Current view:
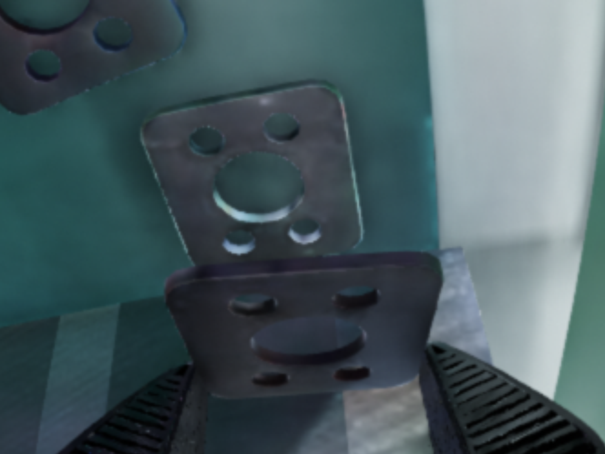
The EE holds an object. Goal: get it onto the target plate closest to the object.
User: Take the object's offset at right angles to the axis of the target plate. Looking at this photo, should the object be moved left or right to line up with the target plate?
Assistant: It should be moved left.
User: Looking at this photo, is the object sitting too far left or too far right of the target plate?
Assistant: It's sitting too far right.
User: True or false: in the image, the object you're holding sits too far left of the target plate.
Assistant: False
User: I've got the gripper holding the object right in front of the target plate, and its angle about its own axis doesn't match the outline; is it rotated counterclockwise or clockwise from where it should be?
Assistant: It's rotated 7° clockwise from where it should be.
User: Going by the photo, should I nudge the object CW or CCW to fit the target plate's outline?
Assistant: Nudge it 7° CCW.
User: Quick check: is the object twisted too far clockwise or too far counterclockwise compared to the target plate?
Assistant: clockwise
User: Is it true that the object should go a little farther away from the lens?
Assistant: Yes
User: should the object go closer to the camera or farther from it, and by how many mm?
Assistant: farther from the camera, 5.7 mm
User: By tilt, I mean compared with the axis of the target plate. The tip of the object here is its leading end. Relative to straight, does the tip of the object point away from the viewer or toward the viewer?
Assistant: toward
